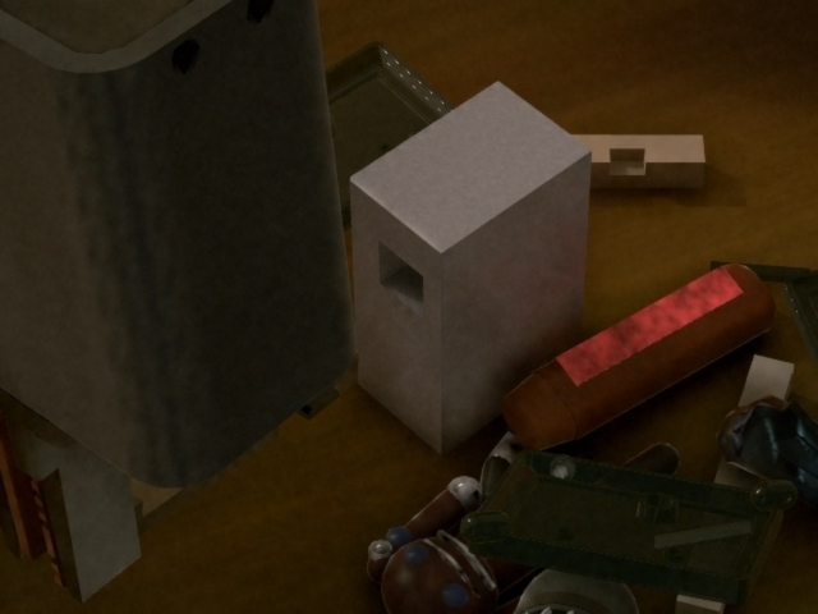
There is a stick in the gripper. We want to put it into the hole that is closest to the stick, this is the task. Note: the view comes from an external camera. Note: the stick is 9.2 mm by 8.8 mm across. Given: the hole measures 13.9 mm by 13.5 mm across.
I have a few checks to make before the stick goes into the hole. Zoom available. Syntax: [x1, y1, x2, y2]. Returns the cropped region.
[280, 230, 490, 440]
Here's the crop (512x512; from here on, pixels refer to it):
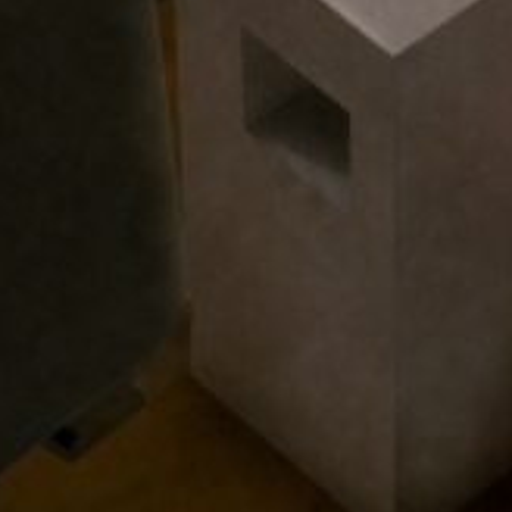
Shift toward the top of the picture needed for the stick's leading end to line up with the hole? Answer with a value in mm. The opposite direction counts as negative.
6.2
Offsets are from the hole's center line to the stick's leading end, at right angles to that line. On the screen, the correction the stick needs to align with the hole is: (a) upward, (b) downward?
(a) upward
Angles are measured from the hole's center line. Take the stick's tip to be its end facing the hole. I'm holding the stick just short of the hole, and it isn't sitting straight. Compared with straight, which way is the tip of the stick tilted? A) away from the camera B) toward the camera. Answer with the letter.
A
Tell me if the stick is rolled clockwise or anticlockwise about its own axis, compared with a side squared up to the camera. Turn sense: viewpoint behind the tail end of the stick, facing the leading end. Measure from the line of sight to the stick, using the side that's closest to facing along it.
Anticlockwise
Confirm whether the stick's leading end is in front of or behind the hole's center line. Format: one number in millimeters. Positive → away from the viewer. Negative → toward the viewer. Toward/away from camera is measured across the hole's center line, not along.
2.7
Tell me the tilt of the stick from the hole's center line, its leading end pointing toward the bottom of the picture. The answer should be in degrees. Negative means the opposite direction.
0
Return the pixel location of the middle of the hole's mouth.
[296, 120]
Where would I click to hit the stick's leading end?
[151, 307]
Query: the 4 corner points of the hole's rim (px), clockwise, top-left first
[240, 24], [349, 112], [350, 217], [243, 128]
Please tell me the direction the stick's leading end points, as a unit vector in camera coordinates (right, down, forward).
[0.66, -0.46, 0.60]
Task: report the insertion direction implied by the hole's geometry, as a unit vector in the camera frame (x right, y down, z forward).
[0.74, -0.51, 0.44]
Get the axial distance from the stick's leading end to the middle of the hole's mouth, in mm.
20.1 mm
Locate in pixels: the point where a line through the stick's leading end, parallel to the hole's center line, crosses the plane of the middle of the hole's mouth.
[325, 188]
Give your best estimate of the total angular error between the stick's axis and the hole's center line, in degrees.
11°
